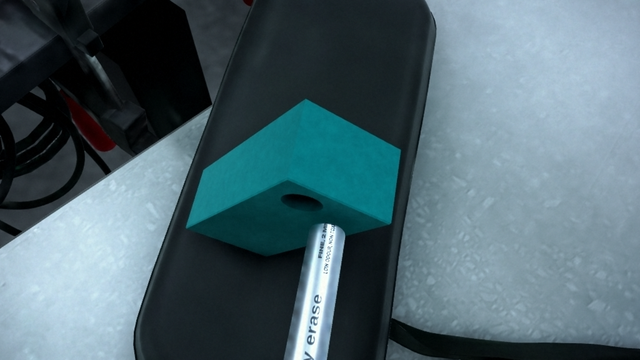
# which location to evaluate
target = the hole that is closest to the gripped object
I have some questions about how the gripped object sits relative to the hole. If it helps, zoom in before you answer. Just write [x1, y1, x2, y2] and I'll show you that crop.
[230, 130, 460, 360]
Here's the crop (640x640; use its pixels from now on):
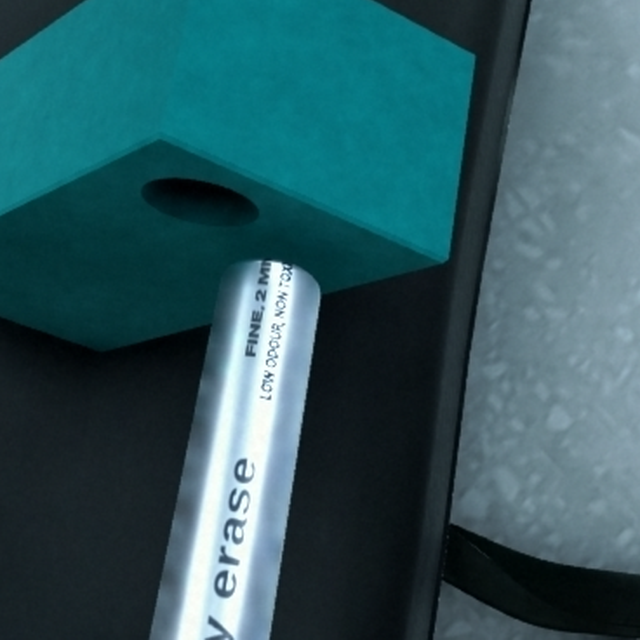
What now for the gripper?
Swing the gripped object's tail end 11° away from the camera, pivoting on its leading end. Move the gripped object 0.009 m left and 0.003 m towards the camera. Then push it straight in.
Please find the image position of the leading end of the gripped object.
(271, 280)
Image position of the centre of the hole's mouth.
(199, 203)
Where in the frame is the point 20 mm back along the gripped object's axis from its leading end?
(240, 464)
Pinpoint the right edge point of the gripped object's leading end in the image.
(321, 290)
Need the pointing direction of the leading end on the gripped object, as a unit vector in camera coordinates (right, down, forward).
[0.16, -0.80, 0.57]
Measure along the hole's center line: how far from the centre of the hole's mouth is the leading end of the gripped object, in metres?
0.006 m
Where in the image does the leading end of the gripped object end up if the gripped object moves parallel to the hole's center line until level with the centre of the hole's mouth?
(281, 229)
